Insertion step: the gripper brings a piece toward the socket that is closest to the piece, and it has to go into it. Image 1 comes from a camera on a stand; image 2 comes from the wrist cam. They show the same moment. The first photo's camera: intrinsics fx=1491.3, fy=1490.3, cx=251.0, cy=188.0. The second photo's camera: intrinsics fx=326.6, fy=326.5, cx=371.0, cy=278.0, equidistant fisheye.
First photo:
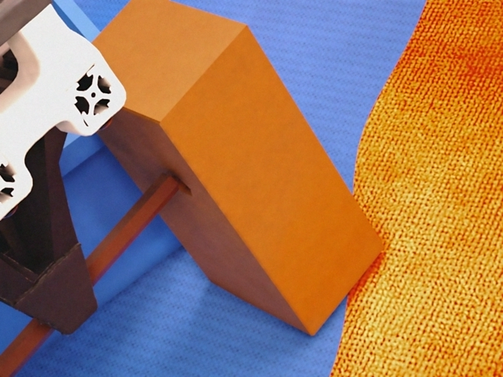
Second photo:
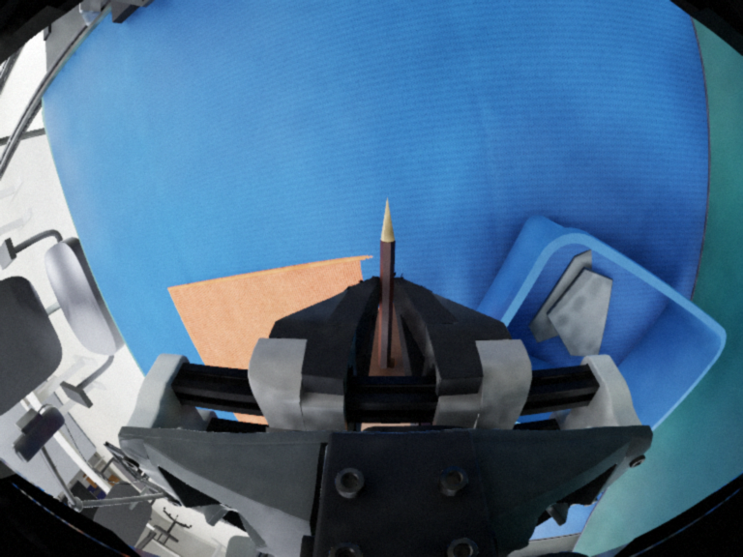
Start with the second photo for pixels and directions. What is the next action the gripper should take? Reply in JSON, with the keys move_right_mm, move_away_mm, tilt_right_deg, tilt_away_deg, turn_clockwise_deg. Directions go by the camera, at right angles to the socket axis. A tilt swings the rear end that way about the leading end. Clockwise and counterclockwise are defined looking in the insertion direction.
{"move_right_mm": 3.1, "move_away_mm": 5.4, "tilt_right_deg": 1, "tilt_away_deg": 1, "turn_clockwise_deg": 0}
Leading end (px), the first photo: (171, 180)
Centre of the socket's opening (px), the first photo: (179, 184)
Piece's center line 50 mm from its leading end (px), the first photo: (58, 306)
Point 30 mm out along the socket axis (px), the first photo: (114, 258)
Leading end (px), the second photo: (384, 365)
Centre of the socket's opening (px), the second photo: (389, 362)
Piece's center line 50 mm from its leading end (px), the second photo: (387, 289)
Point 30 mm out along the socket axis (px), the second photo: (392, 320)
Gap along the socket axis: 2 mm
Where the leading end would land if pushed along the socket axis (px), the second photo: (383, 368)
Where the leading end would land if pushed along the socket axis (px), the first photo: (176, 174)
